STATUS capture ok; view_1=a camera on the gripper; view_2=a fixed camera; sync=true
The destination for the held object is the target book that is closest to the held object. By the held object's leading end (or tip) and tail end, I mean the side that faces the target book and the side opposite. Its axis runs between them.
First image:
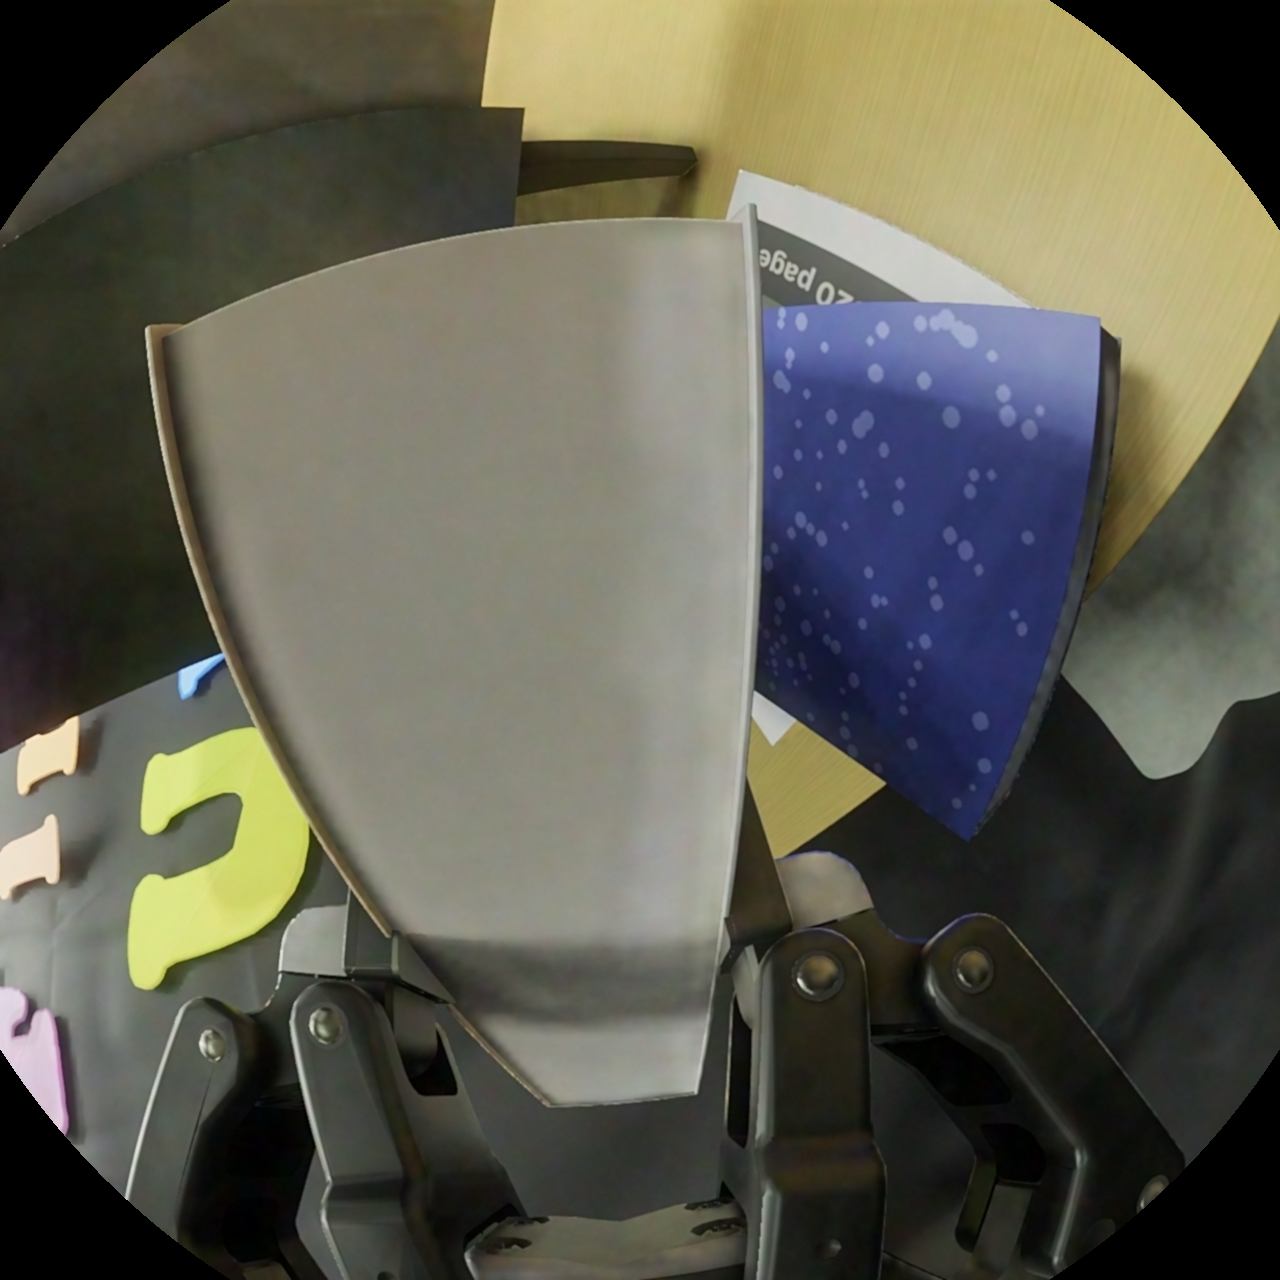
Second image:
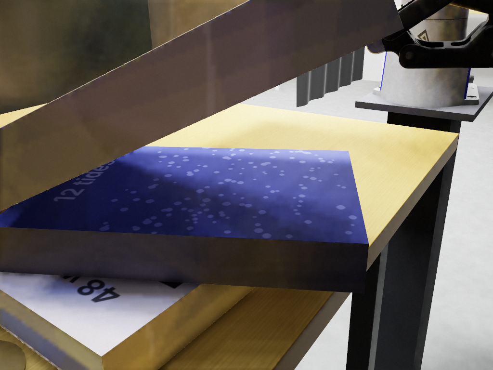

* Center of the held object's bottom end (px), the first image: (630, 601)
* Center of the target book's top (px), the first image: (756, 520)
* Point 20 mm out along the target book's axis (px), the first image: (717, 531)
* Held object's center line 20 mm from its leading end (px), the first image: (572, 607)
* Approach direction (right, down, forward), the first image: [0.86, -0.32, 0.41]
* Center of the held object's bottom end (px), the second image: (194, 106)
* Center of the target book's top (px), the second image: (196, 182)
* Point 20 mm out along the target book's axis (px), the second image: (194, 157)
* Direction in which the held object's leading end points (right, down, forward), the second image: [0.42, 0.86, 0.28]
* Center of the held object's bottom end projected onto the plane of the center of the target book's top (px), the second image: (200, 189)
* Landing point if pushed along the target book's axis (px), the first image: (766, 557)

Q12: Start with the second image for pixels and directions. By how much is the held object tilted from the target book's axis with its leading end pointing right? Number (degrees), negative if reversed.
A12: 23

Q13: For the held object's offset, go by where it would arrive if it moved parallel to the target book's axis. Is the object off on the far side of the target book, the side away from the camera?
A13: No

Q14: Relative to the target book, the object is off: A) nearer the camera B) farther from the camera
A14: A

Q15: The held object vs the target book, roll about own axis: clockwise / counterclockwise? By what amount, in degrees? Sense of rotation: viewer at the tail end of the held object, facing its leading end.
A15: 1° counterclockwise

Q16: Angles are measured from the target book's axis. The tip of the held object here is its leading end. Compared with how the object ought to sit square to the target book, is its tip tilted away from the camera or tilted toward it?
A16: Toward it

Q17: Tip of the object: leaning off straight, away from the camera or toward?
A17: Toward

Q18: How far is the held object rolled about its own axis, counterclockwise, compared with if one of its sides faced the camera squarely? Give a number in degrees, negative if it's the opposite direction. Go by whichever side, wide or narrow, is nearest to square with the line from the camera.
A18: -17

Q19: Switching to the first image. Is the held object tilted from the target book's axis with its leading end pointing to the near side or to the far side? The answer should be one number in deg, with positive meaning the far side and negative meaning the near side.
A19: -22

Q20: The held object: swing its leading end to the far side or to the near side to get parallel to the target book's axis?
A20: Far side
